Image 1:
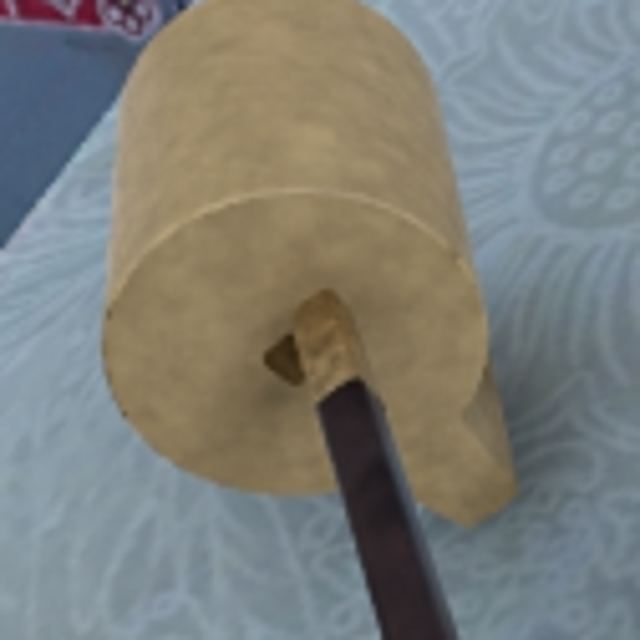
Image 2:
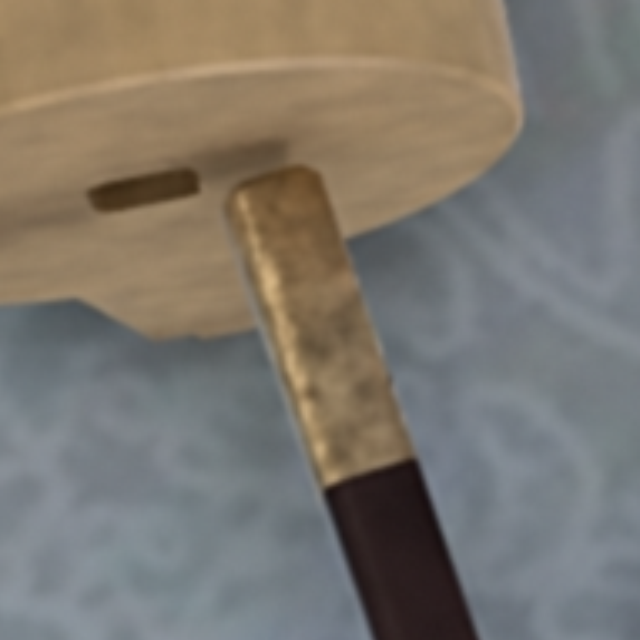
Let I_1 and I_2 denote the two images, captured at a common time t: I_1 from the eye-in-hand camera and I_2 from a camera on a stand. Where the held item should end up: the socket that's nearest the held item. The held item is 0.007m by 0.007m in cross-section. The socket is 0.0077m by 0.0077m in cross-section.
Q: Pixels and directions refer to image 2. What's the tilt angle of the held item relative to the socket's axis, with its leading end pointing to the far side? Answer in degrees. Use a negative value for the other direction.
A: +1
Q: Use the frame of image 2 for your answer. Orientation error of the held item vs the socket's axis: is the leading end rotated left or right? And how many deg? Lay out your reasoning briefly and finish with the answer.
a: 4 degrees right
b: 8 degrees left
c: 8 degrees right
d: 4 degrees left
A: Leading end at (267, 184)
30 mm back along its center line: (408, 594)
If it were straight, that would be at (345, 612)
The difference has a component of 65.3 px right
At about 15.04 px/mm, that's 65.3 / 15.04 = 4.3 mm
Its rear end leans asin(4.3 / 30) = 8° that way, so its leading end points left
So: b
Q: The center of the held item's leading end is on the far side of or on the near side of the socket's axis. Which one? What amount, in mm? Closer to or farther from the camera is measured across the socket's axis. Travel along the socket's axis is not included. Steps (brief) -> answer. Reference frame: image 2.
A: Image 2: leading end at (267, 184), socket at (144, 190)
Image 1: leading end at (321, 314), socket at (297, 358)
Let g be the gap along the axis, d the offset away from image 2's camera, and s the offset to the right in image 2
s ≈ 8.2 mm
In image 2 it looks 1.0 mm out along the axis: 0.96 g + 0.26 d = 1.0
In image 1 it looks 3.6 mm across the axis (right is positive): 0.59 d + 0.81 s = 3.6
Solving: g = 2.4 mm, d = -5.2 mm
So: Near side, 5.2 mm
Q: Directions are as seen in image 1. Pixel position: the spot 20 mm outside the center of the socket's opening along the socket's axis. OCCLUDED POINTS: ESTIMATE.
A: (304, 457)
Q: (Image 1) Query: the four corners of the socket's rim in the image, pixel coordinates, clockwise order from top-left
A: (256, 359), (297, 326), (337, 358), (296, 389)
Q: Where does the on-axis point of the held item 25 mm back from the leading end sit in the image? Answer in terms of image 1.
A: (354, 422)
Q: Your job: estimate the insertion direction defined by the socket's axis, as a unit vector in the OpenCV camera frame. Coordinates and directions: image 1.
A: [-0.07, -0.73, 0.68]
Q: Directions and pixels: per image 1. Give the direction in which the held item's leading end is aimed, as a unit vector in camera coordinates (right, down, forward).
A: [-0.17, -0.64, 0.75]
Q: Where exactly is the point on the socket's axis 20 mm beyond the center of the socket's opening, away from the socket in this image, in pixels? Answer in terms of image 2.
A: (195, 472)
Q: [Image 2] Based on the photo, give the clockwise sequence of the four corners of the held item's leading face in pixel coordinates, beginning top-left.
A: (217, 184), (316, 153), (316, 184), (217, 215)
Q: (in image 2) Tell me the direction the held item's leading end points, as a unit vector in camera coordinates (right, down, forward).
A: [-0.31, -0.92, 0.24]
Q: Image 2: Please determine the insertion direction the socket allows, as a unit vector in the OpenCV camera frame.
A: [-0.17, -0.96, 0.22]
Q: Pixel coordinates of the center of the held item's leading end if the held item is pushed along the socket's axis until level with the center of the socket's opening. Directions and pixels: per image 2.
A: (260, 149)
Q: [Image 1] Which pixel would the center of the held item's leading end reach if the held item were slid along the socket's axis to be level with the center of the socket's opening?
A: (320, 302)
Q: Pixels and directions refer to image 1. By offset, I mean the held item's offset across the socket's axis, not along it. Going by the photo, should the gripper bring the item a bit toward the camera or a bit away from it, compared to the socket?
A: A bit away from the camera, 8.9 mm.
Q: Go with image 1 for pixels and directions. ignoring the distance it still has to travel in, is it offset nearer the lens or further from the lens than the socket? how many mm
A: nearer the lens, 8.9 mm
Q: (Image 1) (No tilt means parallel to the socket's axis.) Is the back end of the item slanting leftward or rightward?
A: It slants rightward.
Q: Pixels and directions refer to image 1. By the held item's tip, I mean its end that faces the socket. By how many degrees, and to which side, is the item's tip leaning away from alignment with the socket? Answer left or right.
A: 6 degrees, left
